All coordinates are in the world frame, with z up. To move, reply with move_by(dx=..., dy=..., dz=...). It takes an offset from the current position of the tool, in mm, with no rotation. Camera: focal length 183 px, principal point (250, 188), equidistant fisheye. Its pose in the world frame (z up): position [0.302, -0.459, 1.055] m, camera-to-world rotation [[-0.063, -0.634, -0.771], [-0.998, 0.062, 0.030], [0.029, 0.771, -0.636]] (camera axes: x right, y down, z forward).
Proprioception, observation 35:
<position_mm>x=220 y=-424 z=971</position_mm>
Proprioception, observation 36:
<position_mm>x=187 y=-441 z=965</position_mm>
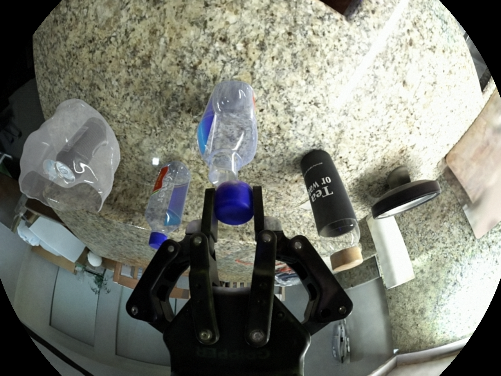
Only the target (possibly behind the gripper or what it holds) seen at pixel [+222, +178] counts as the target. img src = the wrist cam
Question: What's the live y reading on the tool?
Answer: -441

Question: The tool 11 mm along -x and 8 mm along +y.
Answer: move_by(dx=-11, dy=8, dz=0)
